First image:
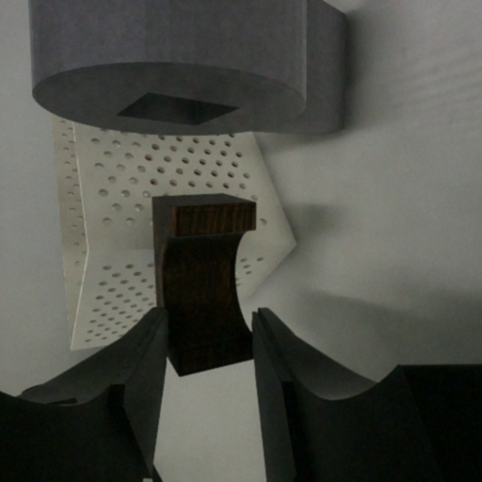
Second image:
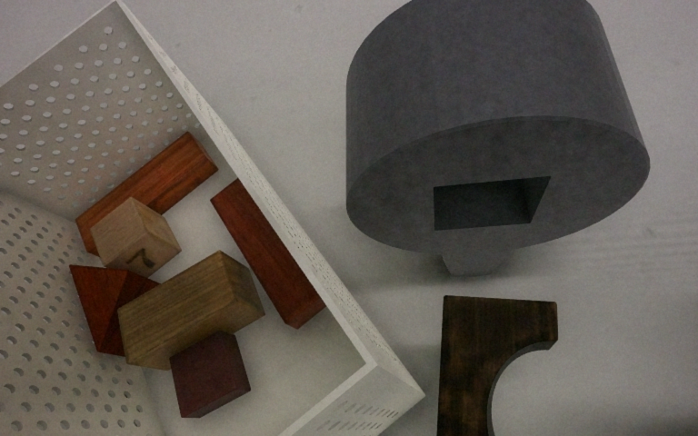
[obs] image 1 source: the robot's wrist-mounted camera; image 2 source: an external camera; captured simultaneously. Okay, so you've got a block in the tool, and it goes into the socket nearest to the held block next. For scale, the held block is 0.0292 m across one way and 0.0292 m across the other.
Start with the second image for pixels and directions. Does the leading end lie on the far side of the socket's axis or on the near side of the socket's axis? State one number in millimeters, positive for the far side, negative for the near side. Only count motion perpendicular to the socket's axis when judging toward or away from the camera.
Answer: 9.0
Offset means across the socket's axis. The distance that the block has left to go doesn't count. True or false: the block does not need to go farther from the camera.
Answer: True
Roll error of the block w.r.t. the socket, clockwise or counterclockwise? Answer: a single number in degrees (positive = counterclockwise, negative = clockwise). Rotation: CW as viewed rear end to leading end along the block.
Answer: 8
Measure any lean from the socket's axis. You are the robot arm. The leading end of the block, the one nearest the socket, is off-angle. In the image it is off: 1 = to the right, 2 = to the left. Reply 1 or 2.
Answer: 1
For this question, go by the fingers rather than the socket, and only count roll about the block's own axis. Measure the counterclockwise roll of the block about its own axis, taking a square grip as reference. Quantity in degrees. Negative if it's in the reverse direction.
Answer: -22
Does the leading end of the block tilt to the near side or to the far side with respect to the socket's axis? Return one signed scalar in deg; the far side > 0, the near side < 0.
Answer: -3
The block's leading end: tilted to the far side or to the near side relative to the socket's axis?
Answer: near side
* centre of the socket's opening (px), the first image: (176, 111)
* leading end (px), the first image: (201, 198)
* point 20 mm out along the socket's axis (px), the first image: (177, 171)
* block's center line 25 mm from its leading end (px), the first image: (202, 266)
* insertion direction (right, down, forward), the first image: [-0.01, -1.00, -0.07]
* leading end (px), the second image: (499, 306)
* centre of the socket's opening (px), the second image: (485, 206)
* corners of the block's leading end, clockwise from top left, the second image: (443, 294), (557, 301), (548, 317), (455, 311)
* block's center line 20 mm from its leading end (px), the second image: (498, 377)
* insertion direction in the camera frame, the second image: [0.00, -0.90, 0.43]
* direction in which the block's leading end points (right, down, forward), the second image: [0.12, -0.94, 0.33]
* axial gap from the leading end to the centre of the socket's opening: 29.3 mm
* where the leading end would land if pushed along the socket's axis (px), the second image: (485, 218)
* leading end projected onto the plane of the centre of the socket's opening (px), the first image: (200, 114)
